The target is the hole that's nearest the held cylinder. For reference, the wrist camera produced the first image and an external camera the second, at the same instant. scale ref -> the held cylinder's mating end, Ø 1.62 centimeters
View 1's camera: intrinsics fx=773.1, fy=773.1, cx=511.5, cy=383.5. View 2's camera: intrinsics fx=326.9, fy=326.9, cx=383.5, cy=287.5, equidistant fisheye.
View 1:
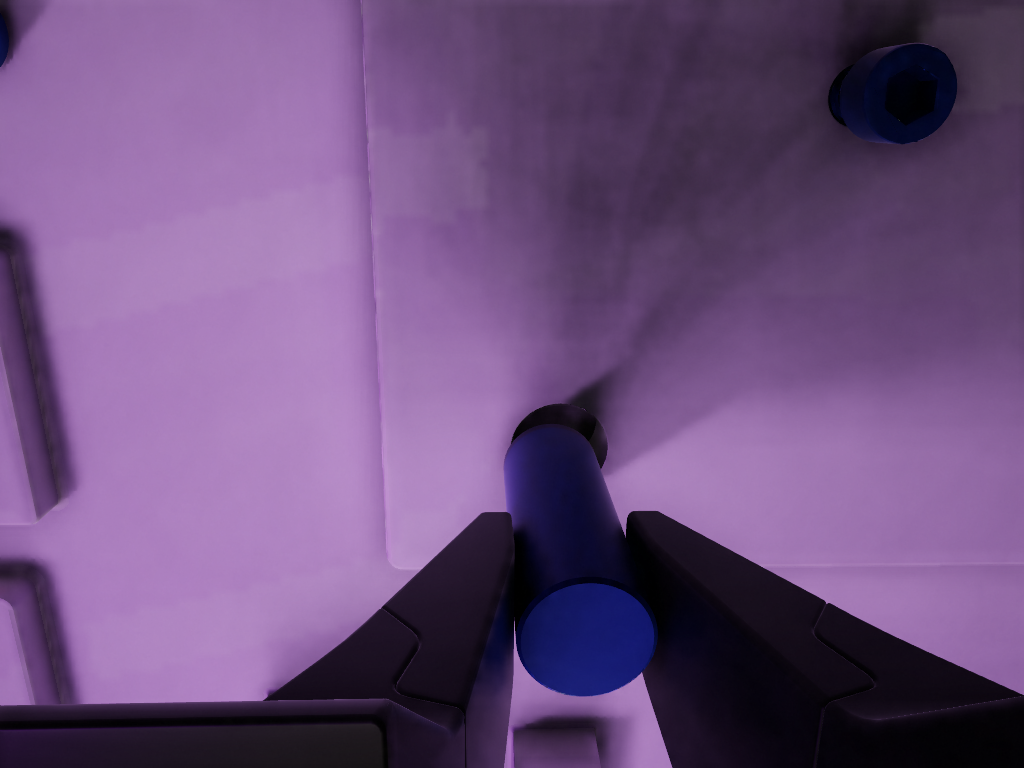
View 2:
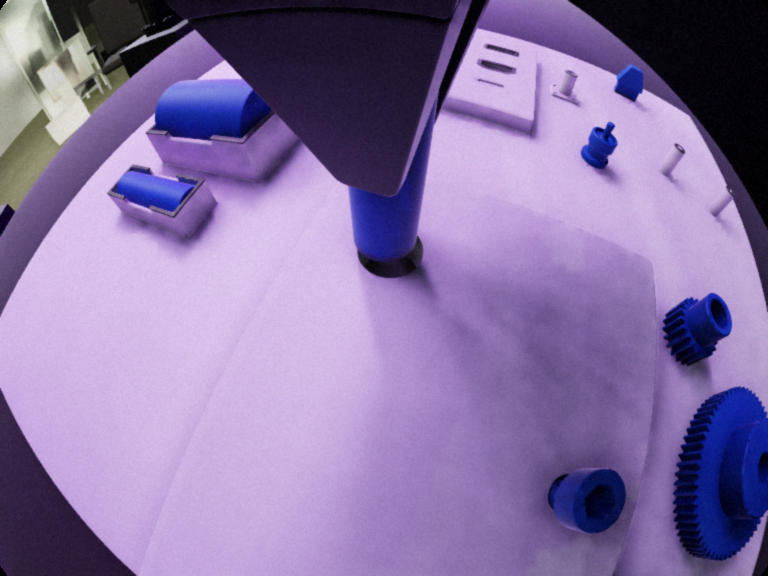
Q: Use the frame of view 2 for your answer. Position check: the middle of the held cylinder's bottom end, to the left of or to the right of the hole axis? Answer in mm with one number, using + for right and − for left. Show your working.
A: Leading end at (384, 236), hole at (390, 249)
Gap along the axis ≈ 2.2 mm
Pushed straight in, it lands at (384, 241)
Its miss has a component of 5.5 px left
Scale that way ≈ 3.87 px/mm
Offset = 5.5 / 3.87 = 1.4 mm
Answer: -1.4

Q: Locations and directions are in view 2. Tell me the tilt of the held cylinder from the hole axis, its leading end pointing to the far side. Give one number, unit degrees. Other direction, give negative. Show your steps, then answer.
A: Leading end at (384, 236)
10 mm back along its center line: (385, 210)
If it were straight, that would be at (384, 210)
The difference has a component of 0.1 px to the near side
At about 3.21 px/mm, that's 0.1 / 3.21 = 0.0 mm
Its back end leans asin(0.0 / 10) = 0° that way
Answer: 0

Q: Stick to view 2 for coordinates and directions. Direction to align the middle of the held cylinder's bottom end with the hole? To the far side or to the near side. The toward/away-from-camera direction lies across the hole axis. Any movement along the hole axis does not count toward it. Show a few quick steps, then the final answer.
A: View 2: leading end at (384, 236), hole at (390, 249)
View 1: leading end at (549, 466), hole at (559, 449)
Let g be the gap along the axis, d the offset away from view 2's camera, and s the offset to the right in view 2
s ≈ -1.4 mm
In view 2 it looks 3.2 mm out along the axis: 0.57 g + 0.82 d + 0.01 s = 3.2
In view 1 it looks -2.2 mm across the axis (right is positive): -0.99 d - 0.14 s = -2.2
Solving: g = 2.2 mm, d = 2.4 mm
Answer: near side

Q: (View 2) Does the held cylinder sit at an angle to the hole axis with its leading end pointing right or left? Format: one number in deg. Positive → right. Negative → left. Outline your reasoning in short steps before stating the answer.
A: Leading end at (384, 236)
10 mm back along its center line: (385, 210)
If it were straight, that would be at (384, 210)
The difference has a component of 1.0 px right
At about 4.34 px/mm, that's 1.0 / 4.34 = 0.2 mm
Its back end leans asin(0.2 / 10) = 1° that way, so its leading end points left
Answer: -1
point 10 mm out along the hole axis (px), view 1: (565, 474)
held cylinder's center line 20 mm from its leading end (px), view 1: (560, 521)
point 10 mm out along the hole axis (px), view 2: (390, 224)
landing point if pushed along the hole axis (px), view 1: (548, 460)
